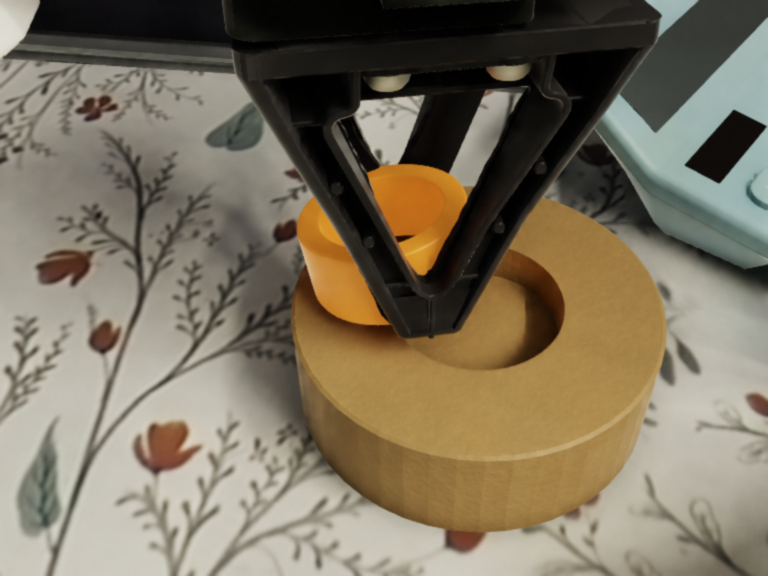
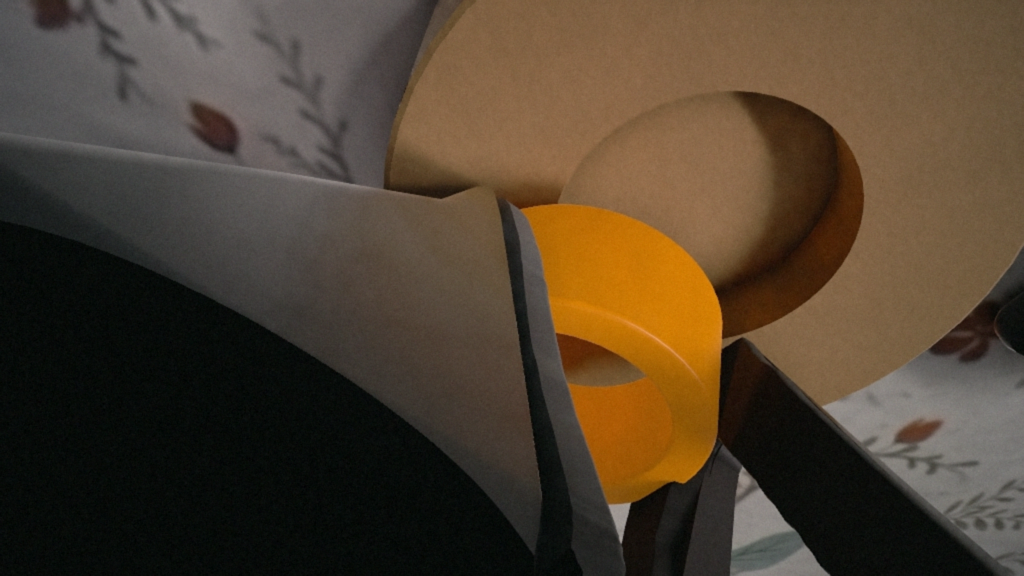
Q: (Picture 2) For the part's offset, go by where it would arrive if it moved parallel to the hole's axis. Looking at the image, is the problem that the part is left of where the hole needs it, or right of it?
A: It's left of it.
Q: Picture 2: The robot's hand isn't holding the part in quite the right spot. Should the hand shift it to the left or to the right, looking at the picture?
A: It should shift it to the right.
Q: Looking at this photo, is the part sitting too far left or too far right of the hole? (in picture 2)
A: It's sitting too far left.
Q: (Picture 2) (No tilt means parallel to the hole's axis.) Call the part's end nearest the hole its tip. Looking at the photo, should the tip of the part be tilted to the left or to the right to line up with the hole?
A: To the left.
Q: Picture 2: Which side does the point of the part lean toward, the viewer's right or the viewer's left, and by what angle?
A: The viewer's right, 12.4°
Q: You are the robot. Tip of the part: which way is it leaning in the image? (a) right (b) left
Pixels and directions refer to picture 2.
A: a
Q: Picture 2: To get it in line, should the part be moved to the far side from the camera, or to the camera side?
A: To the camera side, 6.5 mm.
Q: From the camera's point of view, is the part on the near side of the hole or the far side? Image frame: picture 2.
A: The far side.
